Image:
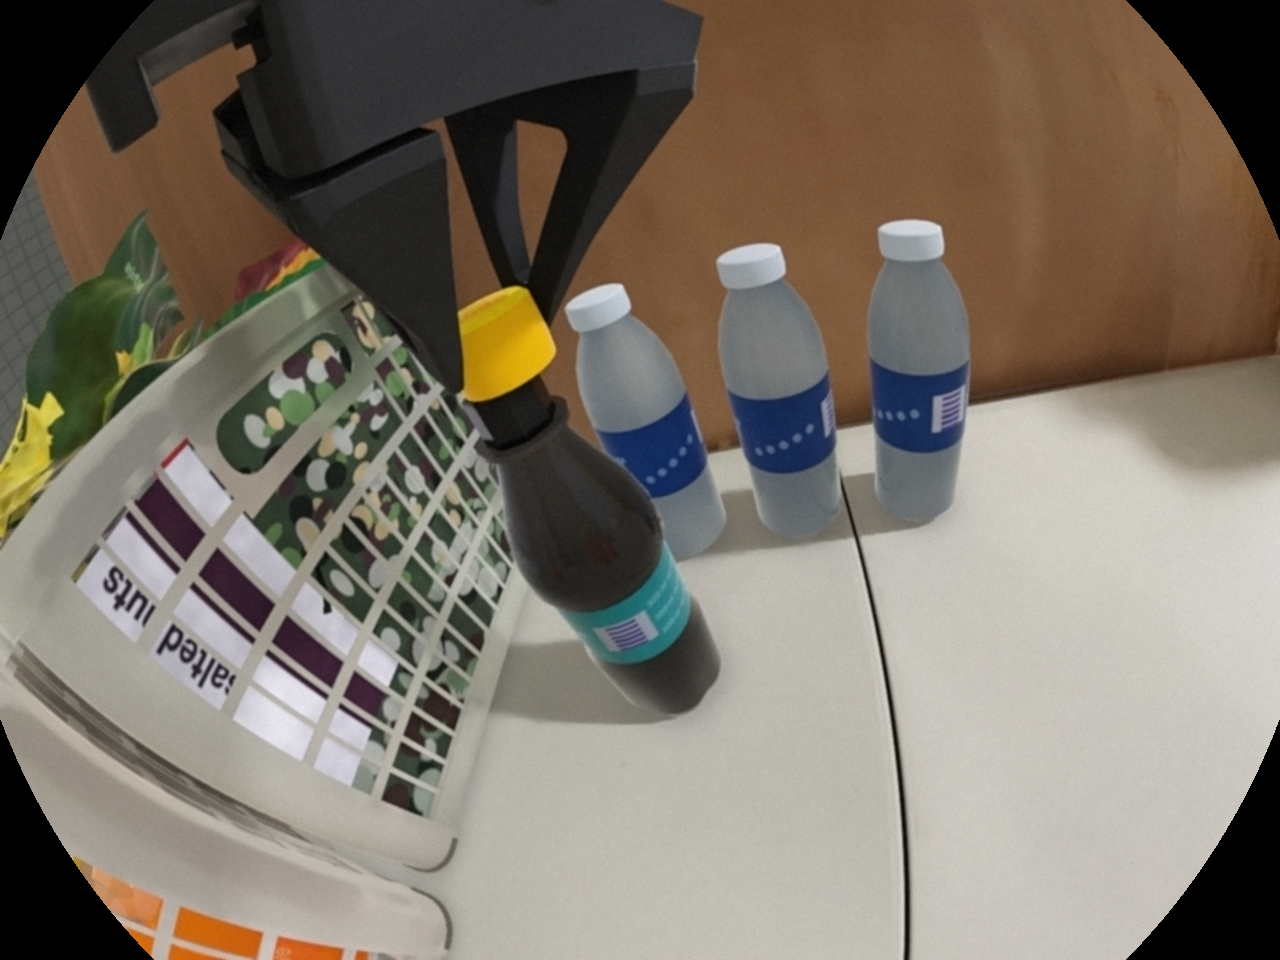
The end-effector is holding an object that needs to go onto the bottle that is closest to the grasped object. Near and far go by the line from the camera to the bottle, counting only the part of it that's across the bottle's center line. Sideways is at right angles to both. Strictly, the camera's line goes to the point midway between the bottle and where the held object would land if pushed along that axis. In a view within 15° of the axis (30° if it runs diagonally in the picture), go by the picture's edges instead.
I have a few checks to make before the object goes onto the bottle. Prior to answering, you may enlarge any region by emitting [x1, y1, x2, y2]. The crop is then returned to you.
[390, 270, 600, 480]
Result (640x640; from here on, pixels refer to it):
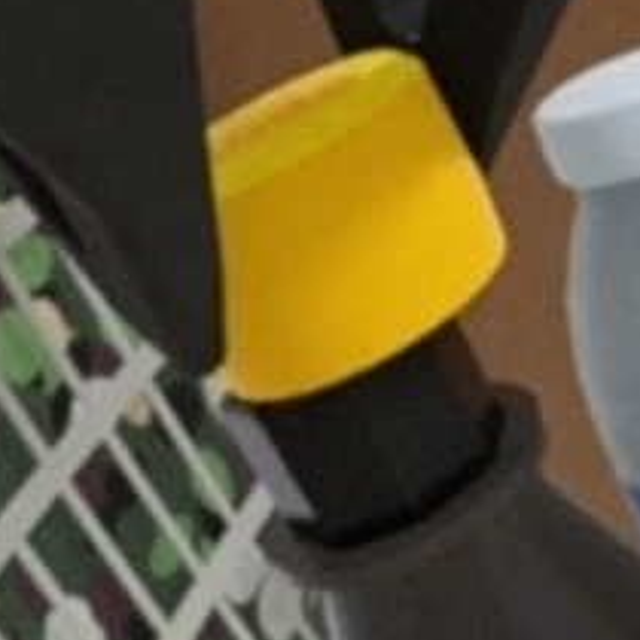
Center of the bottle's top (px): [326, 344]
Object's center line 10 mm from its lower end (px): [312, 211]
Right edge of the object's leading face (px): [500, 230]
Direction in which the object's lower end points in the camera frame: [0.33, 0.72, 0.61]
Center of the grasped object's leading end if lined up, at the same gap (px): [314, 322]
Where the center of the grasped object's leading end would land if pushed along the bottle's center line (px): [376, 329]
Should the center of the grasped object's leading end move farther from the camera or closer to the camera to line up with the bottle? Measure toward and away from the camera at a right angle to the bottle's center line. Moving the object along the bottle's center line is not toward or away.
Farther
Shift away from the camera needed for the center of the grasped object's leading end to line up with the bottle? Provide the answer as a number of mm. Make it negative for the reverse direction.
3
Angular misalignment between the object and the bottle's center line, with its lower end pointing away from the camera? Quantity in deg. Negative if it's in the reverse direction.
1
